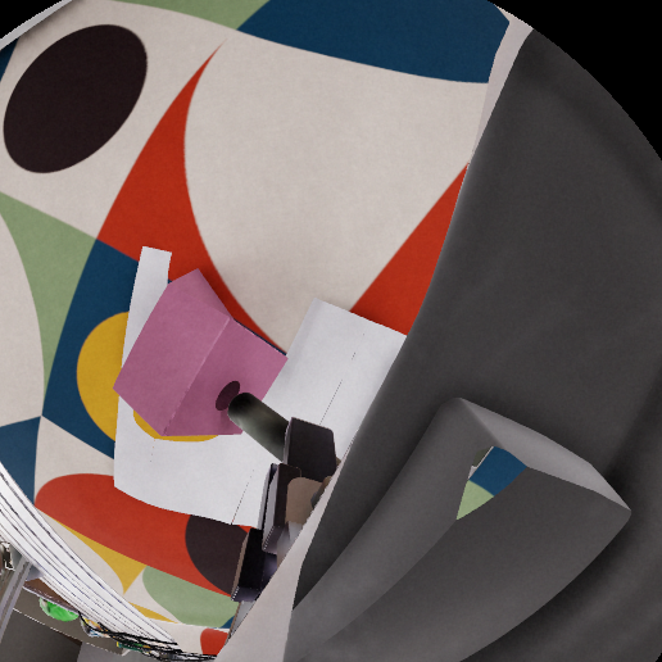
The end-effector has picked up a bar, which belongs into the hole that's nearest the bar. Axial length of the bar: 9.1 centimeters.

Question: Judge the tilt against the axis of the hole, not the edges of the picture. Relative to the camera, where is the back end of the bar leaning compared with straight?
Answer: Toward the camera
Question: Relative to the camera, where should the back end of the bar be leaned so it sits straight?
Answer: Away from the camera
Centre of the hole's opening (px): (228, 395)
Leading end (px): (235, 402)
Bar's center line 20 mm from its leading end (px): (265, 426)
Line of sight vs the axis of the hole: 63°
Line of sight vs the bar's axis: 56°
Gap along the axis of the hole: 4 mm
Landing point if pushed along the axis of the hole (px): (228, 397)
